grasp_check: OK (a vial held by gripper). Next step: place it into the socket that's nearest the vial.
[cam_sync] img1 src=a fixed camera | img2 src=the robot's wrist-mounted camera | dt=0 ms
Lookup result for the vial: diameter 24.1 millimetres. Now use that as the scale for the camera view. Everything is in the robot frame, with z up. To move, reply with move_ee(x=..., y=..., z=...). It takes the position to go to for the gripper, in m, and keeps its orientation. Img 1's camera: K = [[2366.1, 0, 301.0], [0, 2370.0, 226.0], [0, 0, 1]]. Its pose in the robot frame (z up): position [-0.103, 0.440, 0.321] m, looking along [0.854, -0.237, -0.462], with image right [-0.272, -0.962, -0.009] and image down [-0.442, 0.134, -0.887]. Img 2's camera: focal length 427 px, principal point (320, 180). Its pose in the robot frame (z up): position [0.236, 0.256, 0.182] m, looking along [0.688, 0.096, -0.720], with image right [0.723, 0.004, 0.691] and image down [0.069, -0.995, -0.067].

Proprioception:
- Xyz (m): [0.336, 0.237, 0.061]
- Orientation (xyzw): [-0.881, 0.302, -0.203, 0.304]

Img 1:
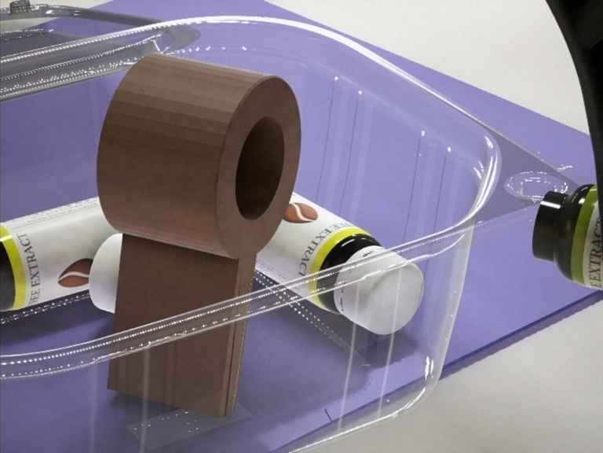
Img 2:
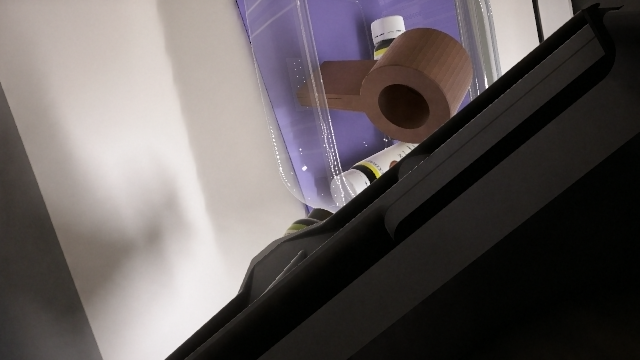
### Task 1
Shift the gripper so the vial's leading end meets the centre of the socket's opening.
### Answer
move_ee(x=0.387, y=0.291, z=0.059)
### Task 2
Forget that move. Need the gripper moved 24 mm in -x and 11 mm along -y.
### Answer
move_ee(x=0.312, y=0.226, z=0.061)
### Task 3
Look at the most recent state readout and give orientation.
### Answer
[-0.881, 0.302, -0.203, 0.304]
